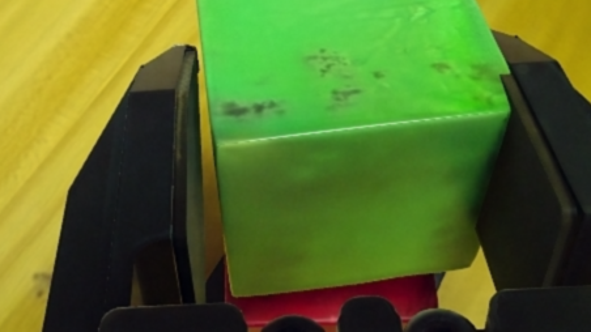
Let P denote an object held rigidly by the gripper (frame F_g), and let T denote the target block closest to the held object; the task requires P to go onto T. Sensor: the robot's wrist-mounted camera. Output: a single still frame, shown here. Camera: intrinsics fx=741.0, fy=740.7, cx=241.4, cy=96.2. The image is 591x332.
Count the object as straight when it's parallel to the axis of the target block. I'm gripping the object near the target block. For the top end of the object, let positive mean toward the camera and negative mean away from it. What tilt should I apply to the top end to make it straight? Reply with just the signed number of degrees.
9
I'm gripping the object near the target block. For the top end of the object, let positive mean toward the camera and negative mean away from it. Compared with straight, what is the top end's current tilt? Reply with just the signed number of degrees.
-9
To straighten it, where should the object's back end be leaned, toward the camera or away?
It should be leaned toward the camera.
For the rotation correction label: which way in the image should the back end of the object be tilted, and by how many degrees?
Right, 2°
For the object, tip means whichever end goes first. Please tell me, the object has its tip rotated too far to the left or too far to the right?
Too far to the right.
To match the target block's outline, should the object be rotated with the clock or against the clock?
with
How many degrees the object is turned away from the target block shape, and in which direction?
6° counterclockwise
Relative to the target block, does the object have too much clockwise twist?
No.
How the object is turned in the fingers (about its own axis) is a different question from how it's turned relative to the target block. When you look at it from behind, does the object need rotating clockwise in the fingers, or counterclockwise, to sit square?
clockwise
